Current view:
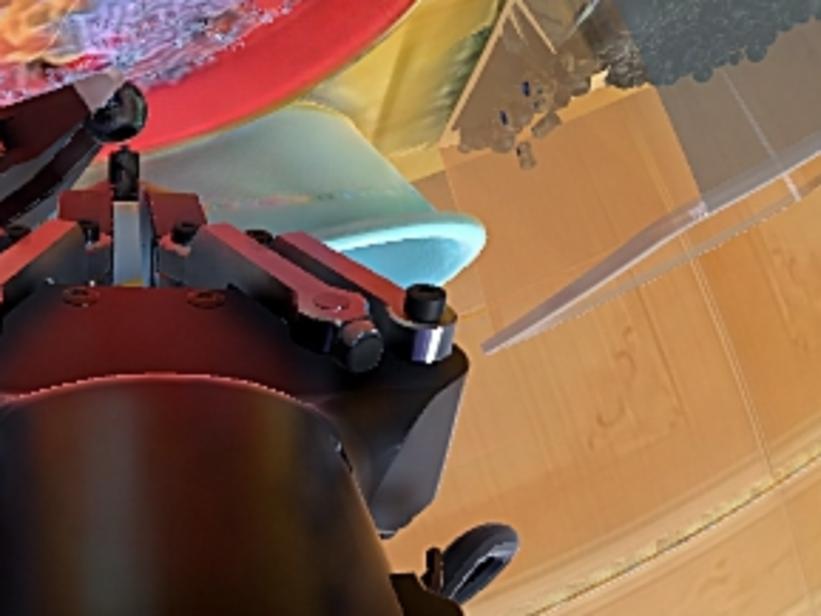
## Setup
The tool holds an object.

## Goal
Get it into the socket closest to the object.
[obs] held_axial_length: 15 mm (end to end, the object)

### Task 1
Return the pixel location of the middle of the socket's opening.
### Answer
(121, 134)
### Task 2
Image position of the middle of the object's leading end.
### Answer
(124, 144)
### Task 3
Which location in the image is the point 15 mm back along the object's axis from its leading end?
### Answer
(123, 201)
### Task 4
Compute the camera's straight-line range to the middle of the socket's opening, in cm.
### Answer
23.7 cm
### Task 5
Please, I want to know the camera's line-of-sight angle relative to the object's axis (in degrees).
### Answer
82°
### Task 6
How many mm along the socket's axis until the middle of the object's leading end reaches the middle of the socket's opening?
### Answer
4.2 mm
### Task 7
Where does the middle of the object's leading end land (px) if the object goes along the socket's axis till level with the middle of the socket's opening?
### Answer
(120, 130)
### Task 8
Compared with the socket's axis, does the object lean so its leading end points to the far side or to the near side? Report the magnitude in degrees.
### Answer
near side, 14°
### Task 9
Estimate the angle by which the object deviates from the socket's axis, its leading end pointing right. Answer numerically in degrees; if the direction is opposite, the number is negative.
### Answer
17
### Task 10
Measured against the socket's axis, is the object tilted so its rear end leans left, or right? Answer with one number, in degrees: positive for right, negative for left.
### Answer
-17
